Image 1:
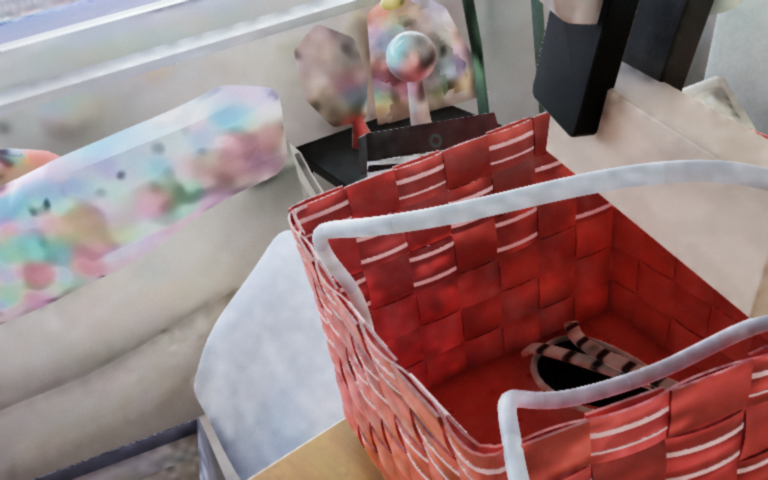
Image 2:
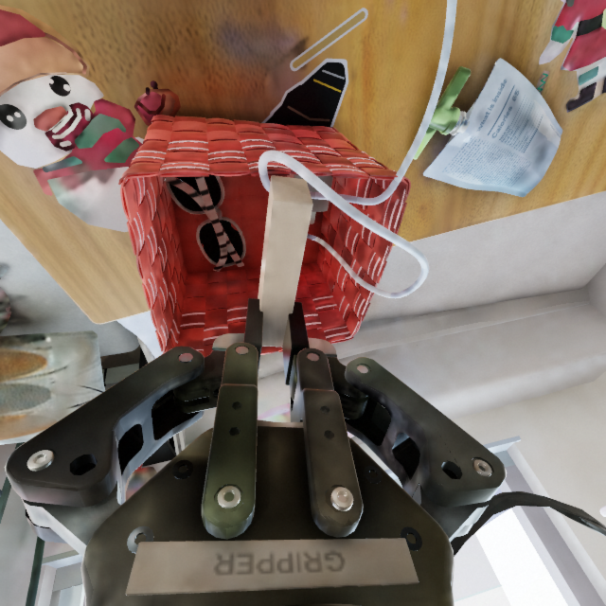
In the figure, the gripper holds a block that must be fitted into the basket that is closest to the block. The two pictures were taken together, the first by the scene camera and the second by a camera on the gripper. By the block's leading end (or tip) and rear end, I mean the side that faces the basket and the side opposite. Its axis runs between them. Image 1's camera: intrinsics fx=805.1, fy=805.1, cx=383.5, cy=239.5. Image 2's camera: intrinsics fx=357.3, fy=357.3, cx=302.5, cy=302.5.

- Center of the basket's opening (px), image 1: (577, 237)
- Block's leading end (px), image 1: (658, 215)
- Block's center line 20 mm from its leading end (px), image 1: (676, 131)
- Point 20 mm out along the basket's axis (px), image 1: (573, 168)
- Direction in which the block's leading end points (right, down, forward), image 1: [-0.01, 0.85, 0.52]
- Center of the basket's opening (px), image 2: (271, 276)
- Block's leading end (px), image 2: (278, 254)
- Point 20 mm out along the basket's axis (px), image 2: (277, 301)
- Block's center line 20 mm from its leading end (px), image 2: (280, 278)
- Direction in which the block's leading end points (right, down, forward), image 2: [-0.10, -0.63, 0.77]
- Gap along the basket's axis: 18.7 mm
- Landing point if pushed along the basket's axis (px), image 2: (271, 232)
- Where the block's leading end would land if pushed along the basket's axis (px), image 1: (658, 286)
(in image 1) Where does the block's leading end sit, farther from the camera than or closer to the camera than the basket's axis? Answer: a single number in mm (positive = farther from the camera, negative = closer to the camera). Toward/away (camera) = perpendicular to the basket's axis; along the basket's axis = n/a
-23.2
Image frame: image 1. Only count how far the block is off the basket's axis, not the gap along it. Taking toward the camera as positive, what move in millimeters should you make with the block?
-23.2 mm
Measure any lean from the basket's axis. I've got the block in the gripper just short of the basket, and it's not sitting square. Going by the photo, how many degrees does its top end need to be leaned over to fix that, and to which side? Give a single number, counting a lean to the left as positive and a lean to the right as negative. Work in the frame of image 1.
10°
